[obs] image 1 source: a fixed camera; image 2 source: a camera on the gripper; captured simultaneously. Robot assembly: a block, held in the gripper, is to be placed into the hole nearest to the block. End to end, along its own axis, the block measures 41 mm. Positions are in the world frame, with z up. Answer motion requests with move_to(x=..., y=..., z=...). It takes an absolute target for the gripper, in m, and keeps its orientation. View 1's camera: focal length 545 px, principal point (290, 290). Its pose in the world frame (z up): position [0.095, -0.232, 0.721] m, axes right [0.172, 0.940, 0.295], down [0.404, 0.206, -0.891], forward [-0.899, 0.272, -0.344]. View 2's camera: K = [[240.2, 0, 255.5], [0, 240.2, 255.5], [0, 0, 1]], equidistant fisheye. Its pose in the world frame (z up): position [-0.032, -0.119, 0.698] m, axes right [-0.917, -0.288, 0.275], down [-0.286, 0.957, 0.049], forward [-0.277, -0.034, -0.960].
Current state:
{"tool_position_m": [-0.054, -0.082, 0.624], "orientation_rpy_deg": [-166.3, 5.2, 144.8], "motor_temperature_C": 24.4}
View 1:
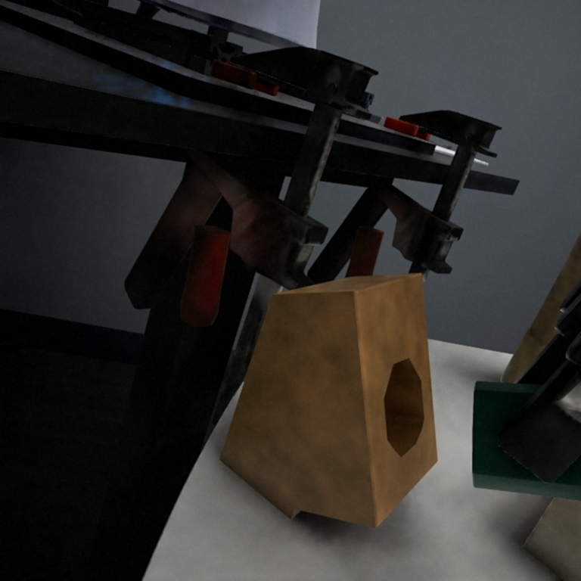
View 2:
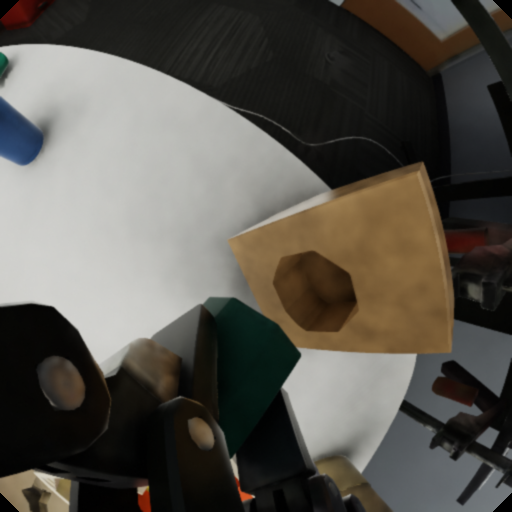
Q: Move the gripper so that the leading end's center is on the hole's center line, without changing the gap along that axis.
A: move_to(x=-0.058, y=-0.082, z=0.630)
